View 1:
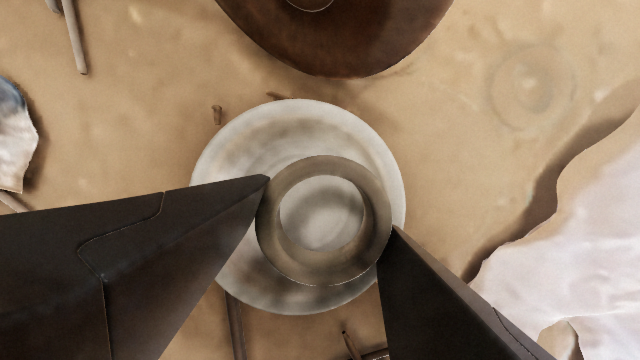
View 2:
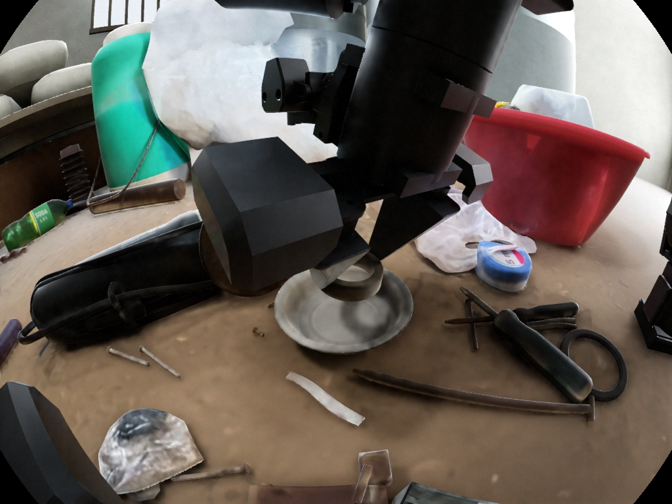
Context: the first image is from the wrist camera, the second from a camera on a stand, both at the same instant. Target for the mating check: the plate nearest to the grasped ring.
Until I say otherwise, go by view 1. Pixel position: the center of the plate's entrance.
[300, 209]
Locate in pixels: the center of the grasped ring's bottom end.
[322, 212]
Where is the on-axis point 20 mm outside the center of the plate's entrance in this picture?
[298, 219]
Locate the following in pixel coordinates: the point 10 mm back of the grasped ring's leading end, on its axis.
[324, 221]
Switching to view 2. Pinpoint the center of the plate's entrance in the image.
[343, 297]
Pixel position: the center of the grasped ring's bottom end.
[348, 279]
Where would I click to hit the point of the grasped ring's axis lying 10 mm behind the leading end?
[349, 268]
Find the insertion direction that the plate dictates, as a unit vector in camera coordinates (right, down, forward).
[0.05, 0.86, 0.50]
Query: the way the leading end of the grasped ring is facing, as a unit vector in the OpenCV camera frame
[-0.07, 0.83, 0.56]
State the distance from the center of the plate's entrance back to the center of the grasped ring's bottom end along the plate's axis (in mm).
10.3 mm
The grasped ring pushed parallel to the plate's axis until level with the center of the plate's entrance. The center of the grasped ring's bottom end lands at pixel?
[348, 290]
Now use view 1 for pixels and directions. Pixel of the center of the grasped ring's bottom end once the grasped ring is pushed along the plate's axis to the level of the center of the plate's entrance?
[320, 207]
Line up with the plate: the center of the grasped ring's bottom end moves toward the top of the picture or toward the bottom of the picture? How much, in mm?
Down, 0.5 mm
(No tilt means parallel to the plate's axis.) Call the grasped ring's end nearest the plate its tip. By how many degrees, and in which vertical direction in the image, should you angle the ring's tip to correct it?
7° down
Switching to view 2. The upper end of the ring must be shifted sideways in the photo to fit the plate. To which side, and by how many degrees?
Left, 6°
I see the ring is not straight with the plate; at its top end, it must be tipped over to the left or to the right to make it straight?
It must be tipped to the left.
